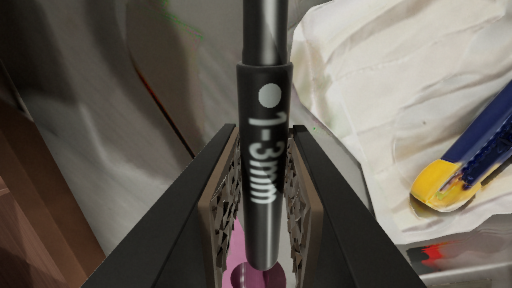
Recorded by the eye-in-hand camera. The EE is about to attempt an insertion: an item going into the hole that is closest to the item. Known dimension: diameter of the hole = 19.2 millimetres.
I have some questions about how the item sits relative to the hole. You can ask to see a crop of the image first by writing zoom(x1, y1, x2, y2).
zoom(180, 78, 390, 288)
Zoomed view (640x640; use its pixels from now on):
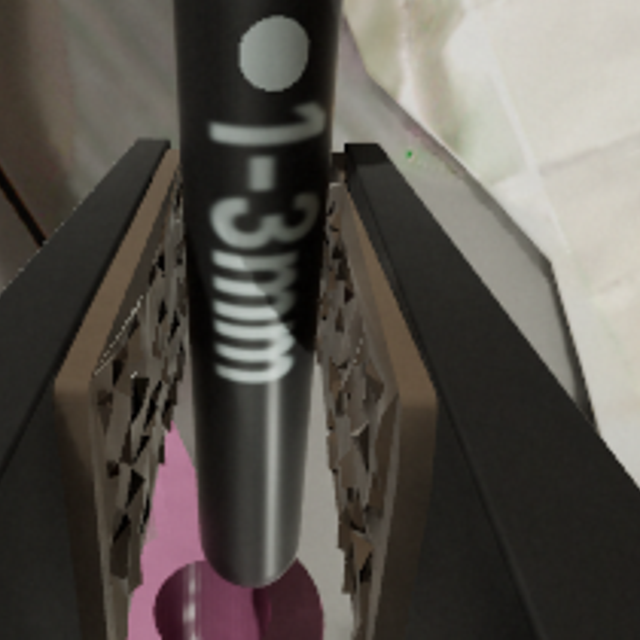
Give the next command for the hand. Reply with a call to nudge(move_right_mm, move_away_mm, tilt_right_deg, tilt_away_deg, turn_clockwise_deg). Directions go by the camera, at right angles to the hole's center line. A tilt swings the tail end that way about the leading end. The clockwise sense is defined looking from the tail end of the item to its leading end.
nudge(-5.9, -0.3, 1, 14, 0)
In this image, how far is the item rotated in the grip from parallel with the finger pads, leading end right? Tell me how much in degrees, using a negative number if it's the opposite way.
0
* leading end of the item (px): (249, 542)
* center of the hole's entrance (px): (212, 606)
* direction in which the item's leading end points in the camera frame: [0.00, 0.87, 0.50]
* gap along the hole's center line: 12.6 mm
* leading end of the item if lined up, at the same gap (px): (212, 543)
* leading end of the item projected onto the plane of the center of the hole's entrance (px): (248, 605)
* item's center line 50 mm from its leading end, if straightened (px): (254, 244)
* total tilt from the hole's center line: 14 deg
